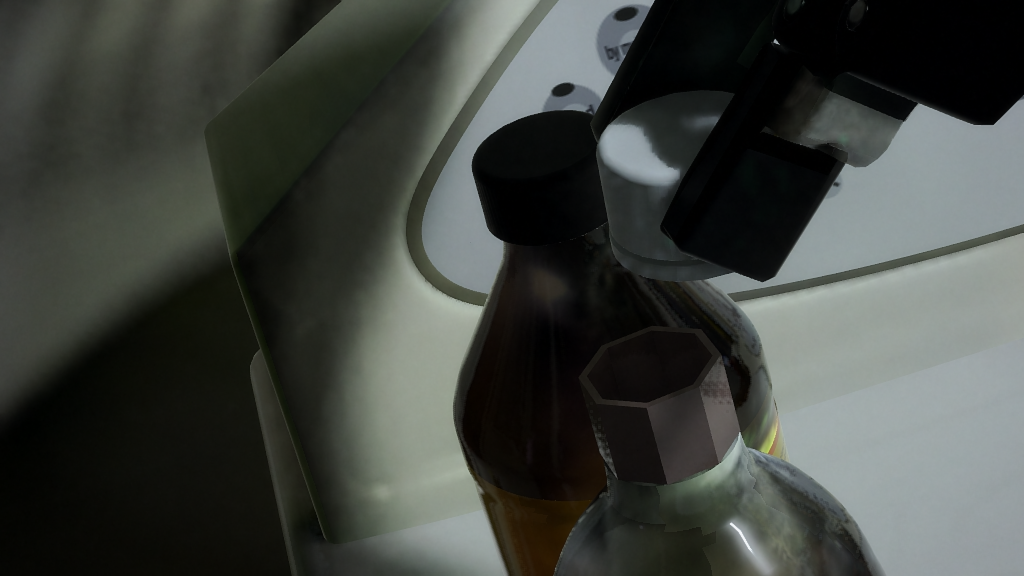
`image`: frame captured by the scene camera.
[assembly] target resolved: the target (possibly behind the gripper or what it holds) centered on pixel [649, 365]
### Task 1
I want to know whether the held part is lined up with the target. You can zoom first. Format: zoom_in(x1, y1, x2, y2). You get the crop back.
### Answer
zoom_in(430, 86, 920, 576)
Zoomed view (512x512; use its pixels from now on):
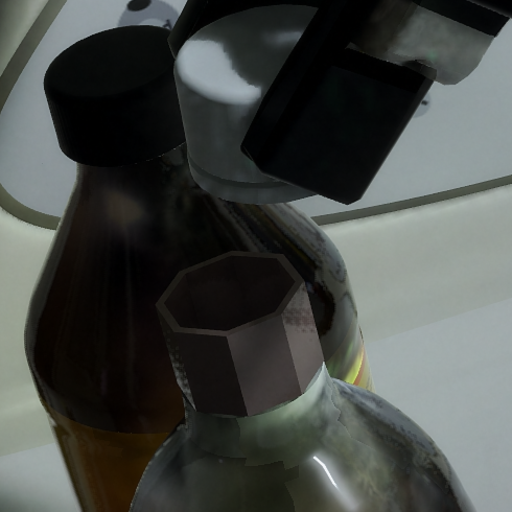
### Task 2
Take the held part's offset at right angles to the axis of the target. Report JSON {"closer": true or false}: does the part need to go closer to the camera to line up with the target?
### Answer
{"closer": false}
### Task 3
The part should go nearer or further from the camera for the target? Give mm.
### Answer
Further, 1.3 mm.
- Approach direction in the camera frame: [0.24, 0.82, 0.52]
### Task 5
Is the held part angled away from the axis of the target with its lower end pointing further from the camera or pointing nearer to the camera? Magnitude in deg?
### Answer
0 degrees
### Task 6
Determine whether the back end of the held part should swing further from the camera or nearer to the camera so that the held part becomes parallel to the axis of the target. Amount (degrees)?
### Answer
0 degrees
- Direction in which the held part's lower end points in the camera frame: [0.20, 0.83, 0.52]
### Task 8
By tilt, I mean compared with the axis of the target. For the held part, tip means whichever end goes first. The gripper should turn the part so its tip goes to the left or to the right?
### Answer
So the tip goes to the right.
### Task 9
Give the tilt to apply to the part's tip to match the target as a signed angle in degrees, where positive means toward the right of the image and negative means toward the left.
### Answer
+3°
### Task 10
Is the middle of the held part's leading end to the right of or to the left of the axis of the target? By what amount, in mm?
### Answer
14.5 mm right
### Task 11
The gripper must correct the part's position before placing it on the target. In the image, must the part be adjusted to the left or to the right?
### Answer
To the left
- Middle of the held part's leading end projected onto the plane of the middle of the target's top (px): (313, 274)
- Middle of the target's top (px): (228, 292)
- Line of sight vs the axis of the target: 57 degrees
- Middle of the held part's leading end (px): (283, 153)
